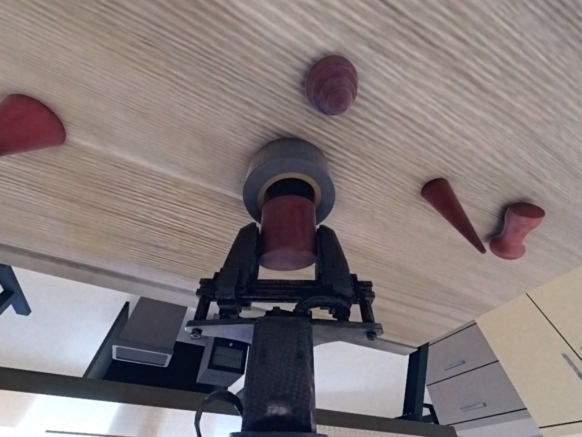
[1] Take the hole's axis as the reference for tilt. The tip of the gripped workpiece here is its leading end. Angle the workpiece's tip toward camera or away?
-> away
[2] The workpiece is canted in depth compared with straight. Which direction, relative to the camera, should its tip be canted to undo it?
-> Away from the camera
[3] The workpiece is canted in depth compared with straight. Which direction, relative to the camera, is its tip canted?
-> Toward the camera
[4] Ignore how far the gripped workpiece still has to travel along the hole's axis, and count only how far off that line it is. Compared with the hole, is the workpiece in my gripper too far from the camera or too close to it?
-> It's too far from the camera.
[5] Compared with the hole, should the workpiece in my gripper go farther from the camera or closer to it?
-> It should go closer to the camera.
